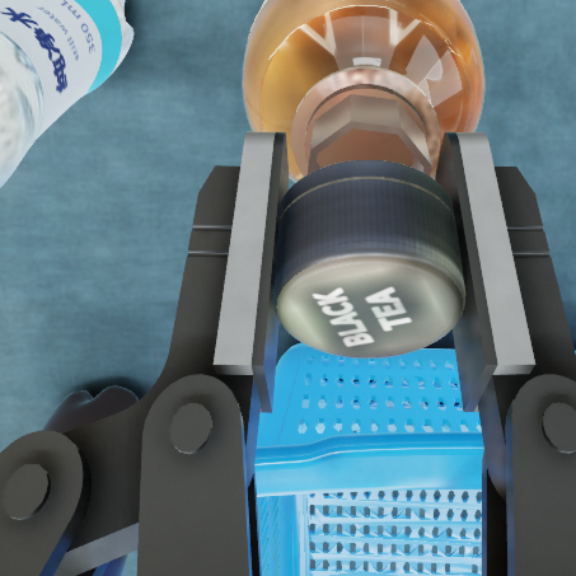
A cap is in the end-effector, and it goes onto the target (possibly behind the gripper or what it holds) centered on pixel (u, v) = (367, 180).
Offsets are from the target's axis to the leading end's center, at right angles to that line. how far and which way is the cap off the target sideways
0.6 mm left
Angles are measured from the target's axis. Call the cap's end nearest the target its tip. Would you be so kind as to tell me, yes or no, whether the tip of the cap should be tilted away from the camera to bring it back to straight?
Yes
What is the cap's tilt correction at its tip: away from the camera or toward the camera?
The tip needs 22° away from the camera.
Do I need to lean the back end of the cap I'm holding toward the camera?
Yes.
